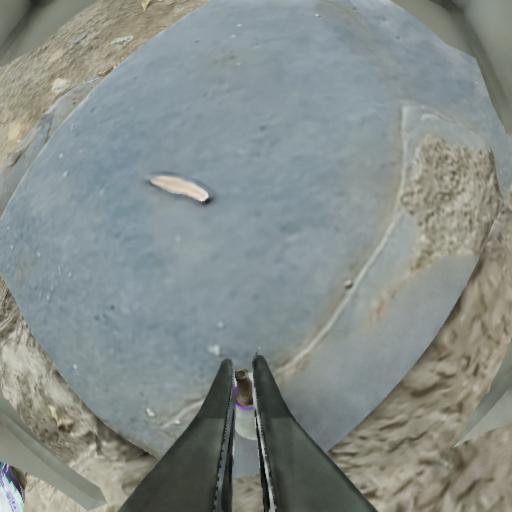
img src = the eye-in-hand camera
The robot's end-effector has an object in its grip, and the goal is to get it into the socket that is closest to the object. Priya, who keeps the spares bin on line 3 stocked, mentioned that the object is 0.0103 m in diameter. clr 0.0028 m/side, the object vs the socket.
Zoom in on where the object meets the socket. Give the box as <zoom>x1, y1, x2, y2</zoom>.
<zoom>190, 360, 290, 460</zoom>
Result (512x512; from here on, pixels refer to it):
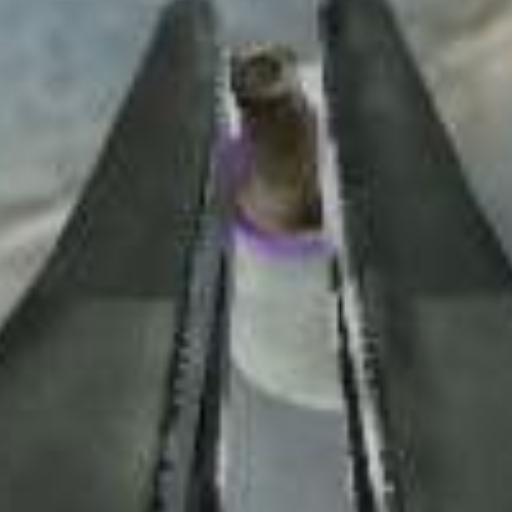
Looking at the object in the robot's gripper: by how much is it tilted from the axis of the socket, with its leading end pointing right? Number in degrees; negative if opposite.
0
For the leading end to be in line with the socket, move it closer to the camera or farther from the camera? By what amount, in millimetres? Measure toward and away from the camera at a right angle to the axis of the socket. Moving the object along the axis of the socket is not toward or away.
Farther, 8 mm
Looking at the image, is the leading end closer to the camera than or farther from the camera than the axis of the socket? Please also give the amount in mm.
Closer, 8 mm
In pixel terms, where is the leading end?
[297, 193]
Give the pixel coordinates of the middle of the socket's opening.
[294, 176]
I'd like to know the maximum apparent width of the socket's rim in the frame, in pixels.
159 px
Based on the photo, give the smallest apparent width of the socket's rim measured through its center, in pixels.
133 px
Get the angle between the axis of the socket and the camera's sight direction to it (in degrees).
28°
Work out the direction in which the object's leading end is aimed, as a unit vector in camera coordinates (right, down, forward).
[0.10, 0.84, 0.53]
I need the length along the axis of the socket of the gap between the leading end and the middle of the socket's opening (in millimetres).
12 mm
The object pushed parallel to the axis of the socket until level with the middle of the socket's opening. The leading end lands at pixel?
[313, 246]
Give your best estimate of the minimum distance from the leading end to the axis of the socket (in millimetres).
8 mm
